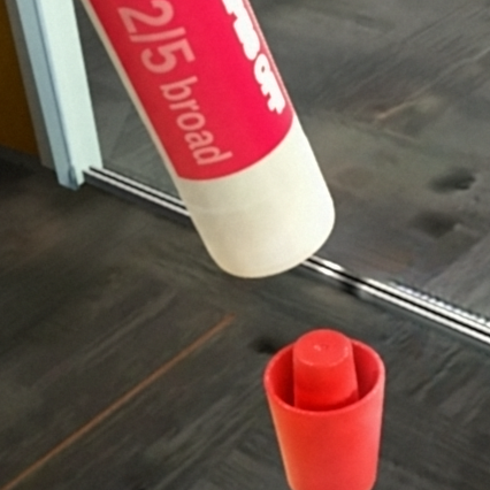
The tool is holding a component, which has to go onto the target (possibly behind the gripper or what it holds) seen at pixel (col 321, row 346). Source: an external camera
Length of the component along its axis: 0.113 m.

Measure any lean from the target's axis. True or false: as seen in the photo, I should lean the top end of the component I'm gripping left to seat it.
False

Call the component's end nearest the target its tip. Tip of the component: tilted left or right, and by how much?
Right by 15°

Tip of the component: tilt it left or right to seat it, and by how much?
Left by 15°

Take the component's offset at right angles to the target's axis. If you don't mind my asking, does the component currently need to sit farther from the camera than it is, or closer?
farther

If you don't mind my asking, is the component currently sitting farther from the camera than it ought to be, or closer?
closer

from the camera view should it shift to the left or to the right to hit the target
to the right

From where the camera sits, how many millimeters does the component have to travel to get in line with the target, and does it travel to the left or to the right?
6 mm, to the right

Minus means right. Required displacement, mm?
-6 mm

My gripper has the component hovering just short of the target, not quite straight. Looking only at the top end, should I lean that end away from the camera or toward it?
Away from the camera.

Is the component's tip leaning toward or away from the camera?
It's leaning away from the camera.
